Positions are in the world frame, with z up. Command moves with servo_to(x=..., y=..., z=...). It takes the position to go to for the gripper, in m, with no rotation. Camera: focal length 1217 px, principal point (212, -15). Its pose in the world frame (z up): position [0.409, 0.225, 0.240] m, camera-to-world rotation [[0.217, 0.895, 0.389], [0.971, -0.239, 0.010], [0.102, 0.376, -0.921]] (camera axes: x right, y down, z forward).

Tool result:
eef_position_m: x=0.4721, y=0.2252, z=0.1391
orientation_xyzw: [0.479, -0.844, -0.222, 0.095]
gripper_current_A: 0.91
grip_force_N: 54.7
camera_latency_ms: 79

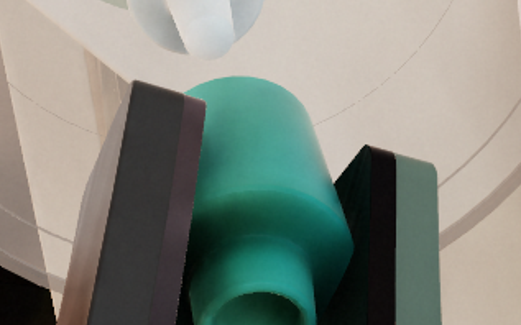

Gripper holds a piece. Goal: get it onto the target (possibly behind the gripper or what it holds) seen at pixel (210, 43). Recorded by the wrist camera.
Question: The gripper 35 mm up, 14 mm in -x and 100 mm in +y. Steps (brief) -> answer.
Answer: Now at x=0.4721, y=0.2252, z=0.1391
Move by x=-0.0140, y=0.1000, z=0.0350
x: 0.4721 - 0.0140 = 0.4581
y: 0.2252 + 0.1000 = 0.3252
z: 0.1391 + 0.0350 = 0.1741
=> servo_to(x=0.4581, y=0.3252, z=0.1741)
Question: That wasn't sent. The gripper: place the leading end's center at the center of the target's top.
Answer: servo_to(x=0.4684, y=0.2258, z=0.1212)
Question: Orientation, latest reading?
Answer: [0.479, -0.844, -0.222, 0.095]
